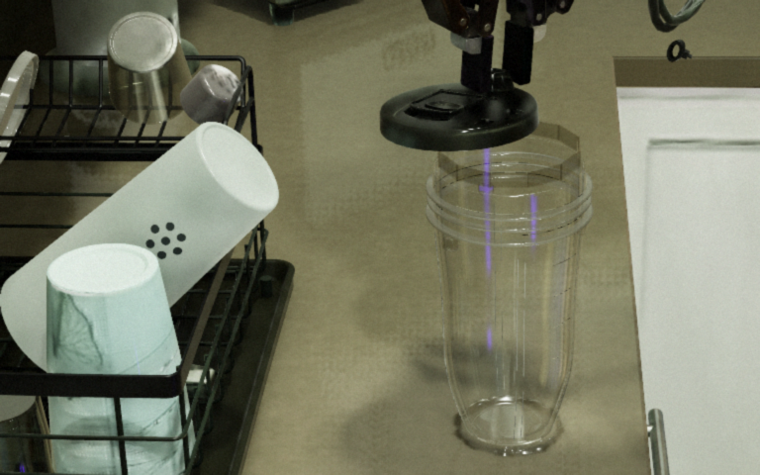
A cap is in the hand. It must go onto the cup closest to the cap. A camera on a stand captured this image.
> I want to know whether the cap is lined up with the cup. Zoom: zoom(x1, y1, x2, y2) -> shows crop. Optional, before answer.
zoom(210, 0, 630, 420)
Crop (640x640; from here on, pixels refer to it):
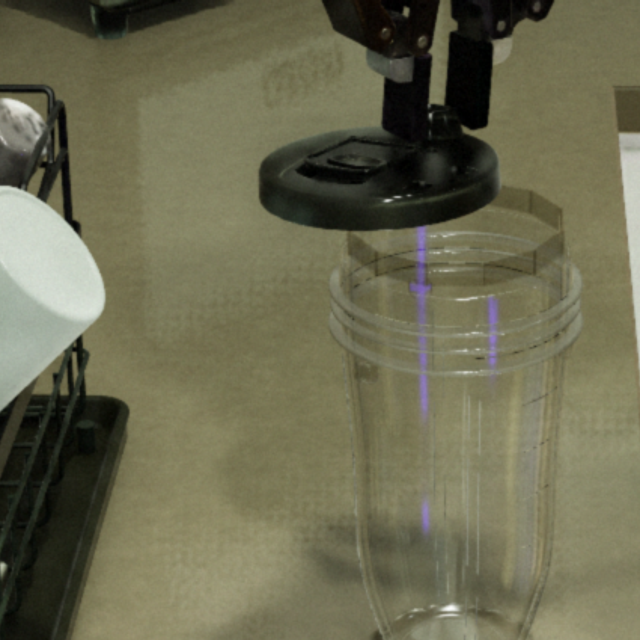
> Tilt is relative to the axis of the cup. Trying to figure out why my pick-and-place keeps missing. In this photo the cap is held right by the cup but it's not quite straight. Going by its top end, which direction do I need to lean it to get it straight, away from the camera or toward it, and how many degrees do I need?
Toward the camera, 4°
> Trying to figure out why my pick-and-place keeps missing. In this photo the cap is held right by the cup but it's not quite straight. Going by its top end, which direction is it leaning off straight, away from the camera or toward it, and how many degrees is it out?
Away from the camera, 4°
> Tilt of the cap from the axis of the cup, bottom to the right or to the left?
Right
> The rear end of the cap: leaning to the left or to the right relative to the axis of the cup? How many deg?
2 degrees left
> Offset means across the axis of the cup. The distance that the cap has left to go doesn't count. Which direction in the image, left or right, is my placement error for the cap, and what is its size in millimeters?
Left, 30 mm
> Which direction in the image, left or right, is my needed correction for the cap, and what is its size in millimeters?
Right, 30 mm
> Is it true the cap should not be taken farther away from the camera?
Yes
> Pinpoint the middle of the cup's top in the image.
(455, 220)
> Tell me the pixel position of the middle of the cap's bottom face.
(379, 191)
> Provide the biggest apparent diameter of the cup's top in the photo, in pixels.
218
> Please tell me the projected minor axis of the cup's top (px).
84
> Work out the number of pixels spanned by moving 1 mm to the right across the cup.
2.5
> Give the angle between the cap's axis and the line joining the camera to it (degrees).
72
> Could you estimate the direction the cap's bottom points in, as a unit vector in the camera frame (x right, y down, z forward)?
[0.06, 0.93, 0.37]
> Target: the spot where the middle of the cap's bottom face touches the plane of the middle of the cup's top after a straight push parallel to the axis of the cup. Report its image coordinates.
(380, 214)
